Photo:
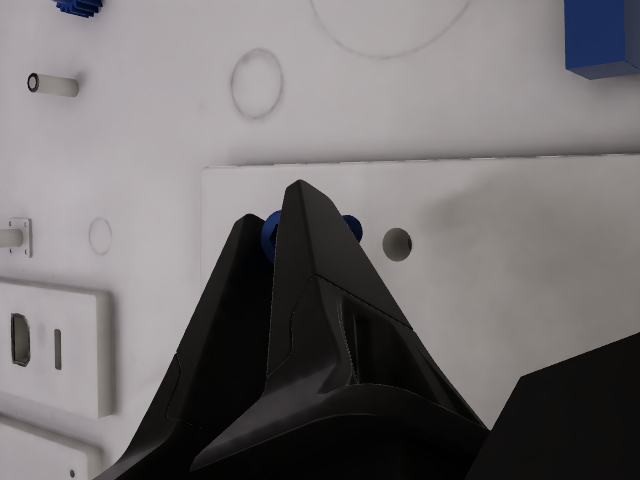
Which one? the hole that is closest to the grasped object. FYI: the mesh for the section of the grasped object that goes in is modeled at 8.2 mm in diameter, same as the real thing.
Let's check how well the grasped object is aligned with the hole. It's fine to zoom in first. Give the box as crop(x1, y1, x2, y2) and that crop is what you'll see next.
crop(300, 140, 430, 270)
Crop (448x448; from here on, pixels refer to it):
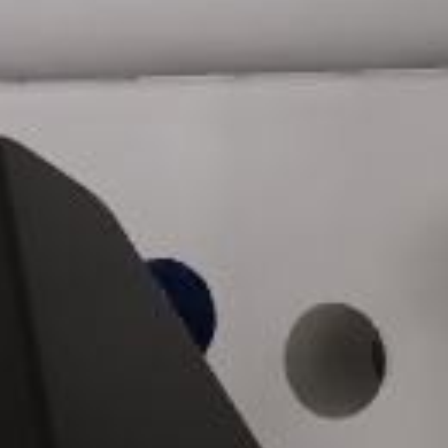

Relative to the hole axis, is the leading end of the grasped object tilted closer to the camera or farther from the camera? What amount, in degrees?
4° farther

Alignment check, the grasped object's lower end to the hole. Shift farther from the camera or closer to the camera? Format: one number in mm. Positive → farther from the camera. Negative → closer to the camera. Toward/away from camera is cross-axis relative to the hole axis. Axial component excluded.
-0.3

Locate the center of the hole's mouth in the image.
(333, 360)

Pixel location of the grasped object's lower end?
(167, 315)

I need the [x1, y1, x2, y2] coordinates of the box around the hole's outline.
[284, 303, 383, 418]

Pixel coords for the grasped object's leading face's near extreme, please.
(217, 310)

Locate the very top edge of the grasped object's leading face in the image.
(161, 257)

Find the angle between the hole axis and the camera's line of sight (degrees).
31

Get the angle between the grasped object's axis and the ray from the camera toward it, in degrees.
30

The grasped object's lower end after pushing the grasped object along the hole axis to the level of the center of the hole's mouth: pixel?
(325, 304)
